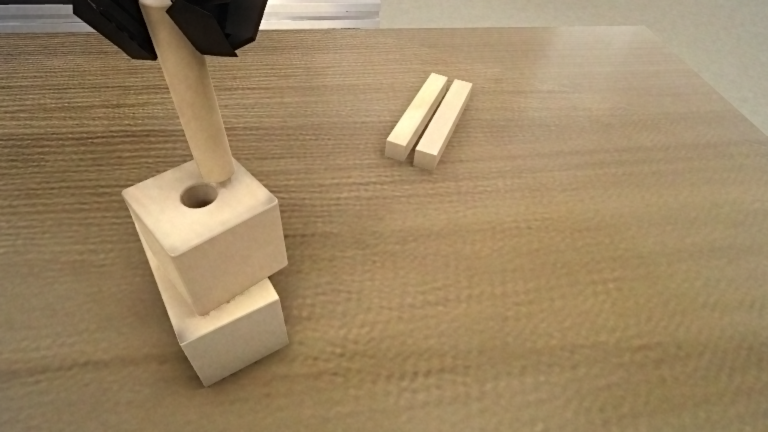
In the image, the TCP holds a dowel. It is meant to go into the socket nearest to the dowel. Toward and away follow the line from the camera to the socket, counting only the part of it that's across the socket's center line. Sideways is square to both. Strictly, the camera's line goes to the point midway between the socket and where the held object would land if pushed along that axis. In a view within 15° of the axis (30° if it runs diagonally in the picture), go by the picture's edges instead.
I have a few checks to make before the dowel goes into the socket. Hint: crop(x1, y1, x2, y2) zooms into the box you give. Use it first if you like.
crop(110, 60, 320, 270)
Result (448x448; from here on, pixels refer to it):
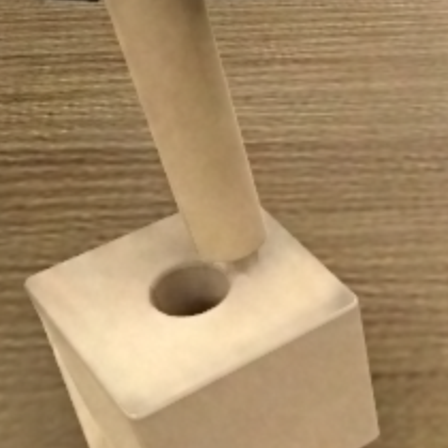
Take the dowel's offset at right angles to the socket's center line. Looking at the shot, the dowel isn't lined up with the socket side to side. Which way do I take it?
Left
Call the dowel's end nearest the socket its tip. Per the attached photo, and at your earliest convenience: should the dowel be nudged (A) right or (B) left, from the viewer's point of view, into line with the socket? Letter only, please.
B
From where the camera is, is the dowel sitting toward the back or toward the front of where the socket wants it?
back
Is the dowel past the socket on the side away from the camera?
Yes
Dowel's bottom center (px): (230,238)
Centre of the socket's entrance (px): (189,286)
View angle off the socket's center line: 47°
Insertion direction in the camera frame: [-0.06, 0.67, 0.74]
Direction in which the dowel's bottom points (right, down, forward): [-0.05, 0.66, 0.75]
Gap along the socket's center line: 2.2 mm
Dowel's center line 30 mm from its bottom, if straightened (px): (168,27)
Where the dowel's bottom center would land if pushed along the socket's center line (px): (233,251)
